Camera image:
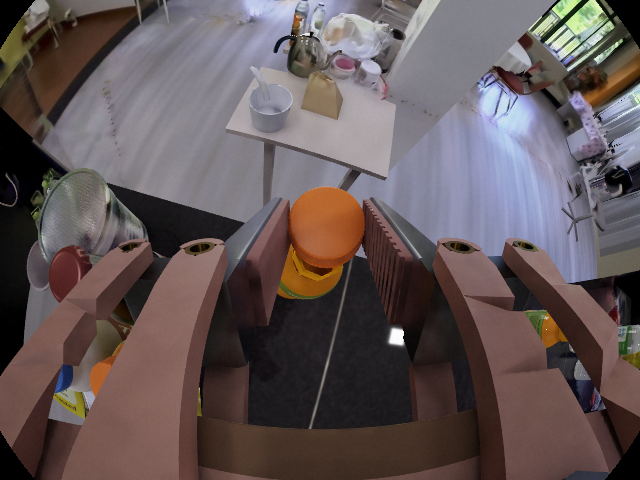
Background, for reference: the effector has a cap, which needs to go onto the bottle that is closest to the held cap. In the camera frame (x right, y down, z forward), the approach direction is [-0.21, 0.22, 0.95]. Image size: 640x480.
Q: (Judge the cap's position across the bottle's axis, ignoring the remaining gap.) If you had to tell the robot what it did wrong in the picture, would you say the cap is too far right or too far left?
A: I'd say it's too far left.
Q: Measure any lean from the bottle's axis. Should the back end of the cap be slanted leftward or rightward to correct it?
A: It should be slanted rightward.
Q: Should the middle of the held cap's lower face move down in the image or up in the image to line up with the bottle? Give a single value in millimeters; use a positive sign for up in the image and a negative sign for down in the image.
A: -6.1
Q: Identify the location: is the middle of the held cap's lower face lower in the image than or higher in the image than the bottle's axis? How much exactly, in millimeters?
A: Higher, 6.1 mm
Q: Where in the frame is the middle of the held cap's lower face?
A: (326, 232)
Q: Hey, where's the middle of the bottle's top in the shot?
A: (321, 252)
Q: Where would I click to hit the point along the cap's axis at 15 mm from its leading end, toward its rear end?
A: (326, 222)
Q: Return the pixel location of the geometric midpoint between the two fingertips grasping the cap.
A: (326, 221)
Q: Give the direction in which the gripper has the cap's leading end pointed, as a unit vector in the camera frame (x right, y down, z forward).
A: [0.02, 0.22, 0.98]
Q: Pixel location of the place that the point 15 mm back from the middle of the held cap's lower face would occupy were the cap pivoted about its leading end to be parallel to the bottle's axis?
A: (335, 222)
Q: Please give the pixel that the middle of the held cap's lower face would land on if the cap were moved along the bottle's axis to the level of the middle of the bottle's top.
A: (318, 240)
